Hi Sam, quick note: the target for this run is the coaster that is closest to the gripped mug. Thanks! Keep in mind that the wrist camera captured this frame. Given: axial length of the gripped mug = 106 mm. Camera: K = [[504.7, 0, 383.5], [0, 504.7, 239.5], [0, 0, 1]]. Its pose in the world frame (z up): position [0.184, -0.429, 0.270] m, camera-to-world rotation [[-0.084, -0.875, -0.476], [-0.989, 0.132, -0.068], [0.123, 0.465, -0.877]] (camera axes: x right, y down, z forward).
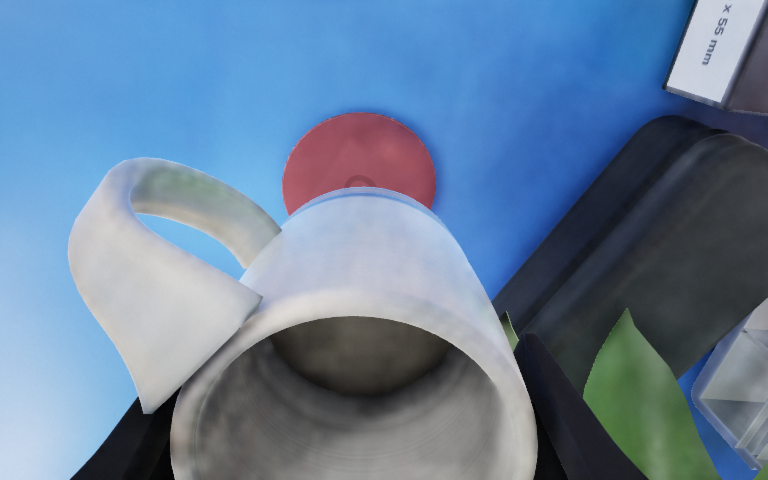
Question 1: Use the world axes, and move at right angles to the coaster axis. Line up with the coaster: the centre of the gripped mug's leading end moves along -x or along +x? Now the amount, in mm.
-x, 0.6 mm
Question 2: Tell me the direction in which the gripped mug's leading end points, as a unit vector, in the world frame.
[-0.23, -0.06, -0.97]
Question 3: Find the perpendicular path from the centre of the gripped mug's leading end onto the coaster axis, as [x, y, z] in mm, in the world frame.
[-0.6, -6.9, 0.0]
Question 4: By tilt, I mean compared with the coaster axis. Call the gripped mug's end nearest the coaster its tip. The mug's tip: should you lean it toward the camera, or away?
toward
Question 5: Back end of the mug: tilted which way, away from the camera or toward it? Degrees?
Toward the camera, 13.7°
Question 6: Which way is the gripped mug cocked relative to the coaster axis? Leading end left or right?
Right
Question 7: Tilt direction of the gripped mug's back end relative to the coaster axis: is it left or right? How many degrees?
Left, 2.8°
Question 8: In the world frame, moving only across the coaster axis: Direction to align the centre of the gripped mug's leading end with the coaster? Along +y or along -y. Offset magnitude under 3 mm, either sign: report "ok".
-y
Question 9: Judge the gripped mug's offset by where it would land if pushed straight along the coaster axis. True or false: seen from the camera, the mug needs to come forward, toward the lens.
False
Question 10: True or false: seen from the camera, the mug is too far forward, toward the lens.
True
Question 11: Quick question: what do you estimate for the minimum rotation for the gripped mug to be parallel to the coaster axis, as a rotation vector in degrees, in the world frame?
[4, -13, 0]
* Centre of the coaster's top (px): (360, 190)
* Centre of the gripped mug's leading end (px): (363, 288)
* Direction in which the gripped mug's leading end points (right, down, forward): [-0.04, -0.26, 0.97]
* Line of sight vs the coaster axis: 22.6°
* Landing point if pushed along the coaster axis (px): (348, 190)
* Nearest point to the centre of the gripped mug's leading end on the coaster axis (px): (381, 286)
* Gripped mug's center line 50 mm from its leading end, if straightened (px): (378, 377)
